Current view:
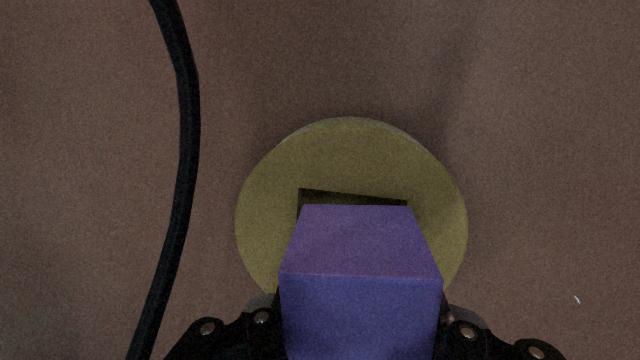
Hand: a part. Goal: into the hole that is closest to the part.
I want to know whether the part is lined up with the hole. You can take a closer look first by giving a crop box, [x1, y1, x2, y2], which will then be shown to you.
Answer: [240, 120, 480, 360]
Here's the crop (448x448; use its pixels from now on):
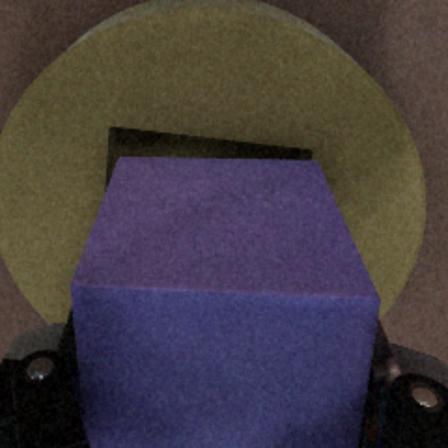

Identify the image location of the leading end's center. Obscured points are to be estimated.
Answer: (214, 242)

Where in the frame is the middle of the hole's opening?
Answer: (197, 226)

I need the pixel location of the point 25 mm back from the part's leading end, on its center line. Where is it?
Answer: (215, 294)

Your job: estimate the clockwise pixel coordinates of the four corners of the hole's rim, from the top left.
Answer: (109, 126), (313, 150), (277, 316), (99, 291)

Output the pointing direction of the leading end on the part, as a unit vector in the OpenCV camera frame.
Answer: [0.11, -0.35, 0.93]

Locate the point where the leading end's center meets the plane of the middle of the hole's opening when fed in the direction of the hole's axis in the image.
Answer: (214, 227)

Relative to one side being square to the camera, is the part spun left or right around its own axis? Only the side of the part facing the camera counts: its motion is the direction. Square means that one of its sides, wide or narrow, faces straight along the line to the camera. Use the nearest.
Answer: Right

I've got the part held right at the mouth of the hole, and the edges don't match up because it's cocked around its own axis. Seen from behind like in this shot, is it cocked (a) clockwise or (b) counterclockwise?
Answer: b
